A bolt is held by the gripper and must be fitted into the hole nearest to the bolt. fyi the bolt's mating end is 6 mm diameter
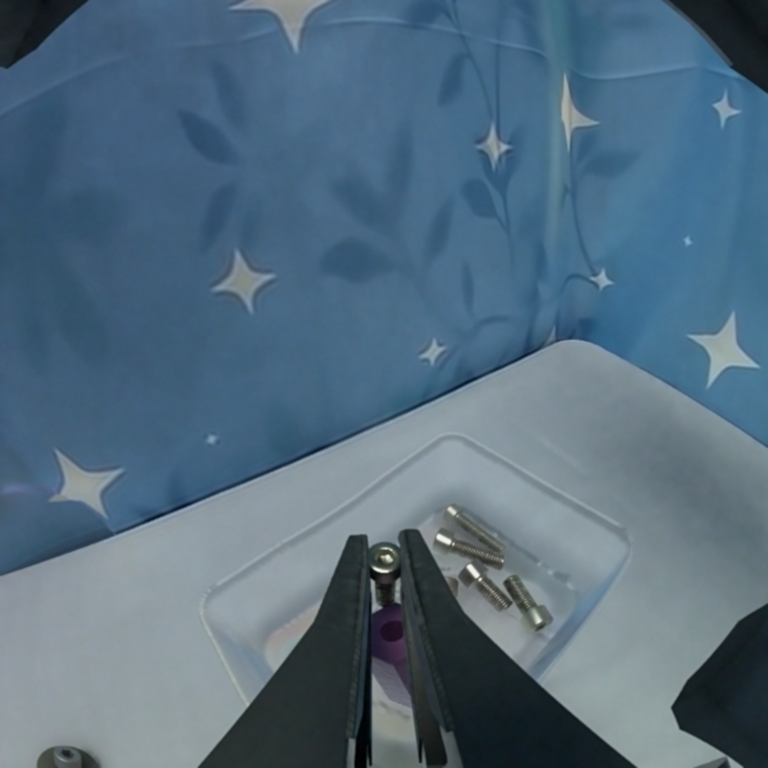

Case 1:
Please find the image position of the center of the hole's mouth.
(393, 630)
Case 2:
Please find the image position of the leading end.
(385, 599)
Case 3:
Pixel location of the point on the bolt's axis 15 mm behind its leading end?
(385, 578)
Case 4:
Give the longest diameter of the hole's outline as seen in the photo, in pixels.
27
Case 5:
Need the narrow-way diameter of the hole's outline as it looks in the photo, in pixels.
21
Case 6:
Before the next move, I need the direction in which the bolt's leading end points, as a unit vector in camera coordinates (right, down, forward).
[0.01, 0.84, 0.55]
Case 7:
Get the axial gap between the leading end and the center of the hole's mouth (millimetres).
5.4
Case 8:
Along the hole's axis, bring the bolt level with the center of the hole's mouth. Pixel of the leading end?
(389, 609)
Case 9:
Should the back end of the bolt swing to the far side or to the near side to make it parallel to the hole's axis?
far side
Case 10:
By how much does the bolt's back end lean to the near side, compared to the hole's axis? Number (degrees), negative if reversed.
17
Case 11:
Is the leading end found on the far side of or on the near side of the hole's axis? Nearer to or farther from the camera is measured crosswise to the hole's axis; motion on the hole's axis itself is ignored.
far side
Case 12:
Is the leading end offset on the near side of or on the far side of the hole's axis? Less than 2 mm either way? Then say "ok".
far side
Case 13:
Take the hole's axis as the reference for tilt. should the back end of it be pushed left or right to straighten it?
left
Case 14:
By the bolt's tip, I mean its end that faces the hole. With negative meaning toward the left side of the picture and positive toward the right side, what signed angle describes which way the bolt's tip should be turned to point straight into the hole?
+8°
